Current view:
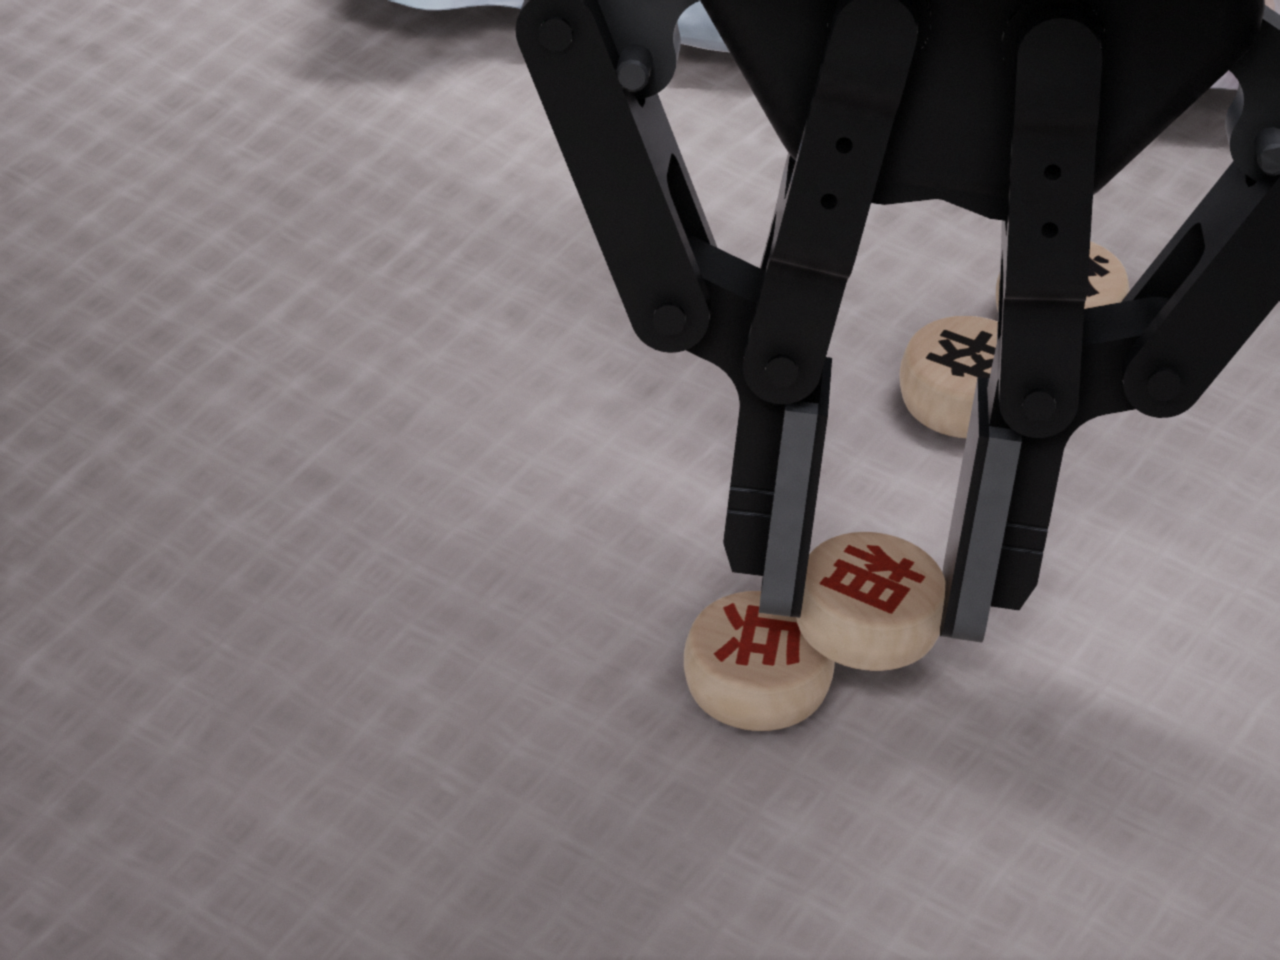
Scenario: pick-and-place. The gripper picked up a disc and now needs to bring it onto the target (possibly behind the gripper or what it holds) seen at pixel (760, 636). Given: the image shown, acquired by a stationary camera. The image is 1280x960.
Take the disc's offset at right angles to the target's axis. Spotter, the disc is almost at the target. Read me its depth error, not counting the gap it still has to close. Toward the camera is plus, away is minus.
-2.1 mm
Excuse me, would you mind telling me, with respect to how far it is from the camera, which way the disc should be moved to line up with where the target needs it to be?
Nearer the camera
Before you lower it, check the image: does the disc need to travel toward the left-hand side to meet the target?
Yes
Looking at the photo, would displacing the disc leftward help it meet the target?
Yes
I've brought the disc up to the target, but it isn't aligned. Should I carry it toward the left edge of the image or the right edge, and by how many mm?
The left edge, 16.9 mm
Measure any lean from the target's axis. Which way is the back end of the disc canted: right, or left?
It's canted right.
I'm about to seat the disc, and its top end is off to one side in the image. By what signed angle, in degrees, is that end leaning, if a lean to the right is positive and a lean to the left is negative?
3°
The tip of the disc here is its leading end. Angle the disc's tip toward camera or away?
away
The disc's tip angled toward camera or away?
toward
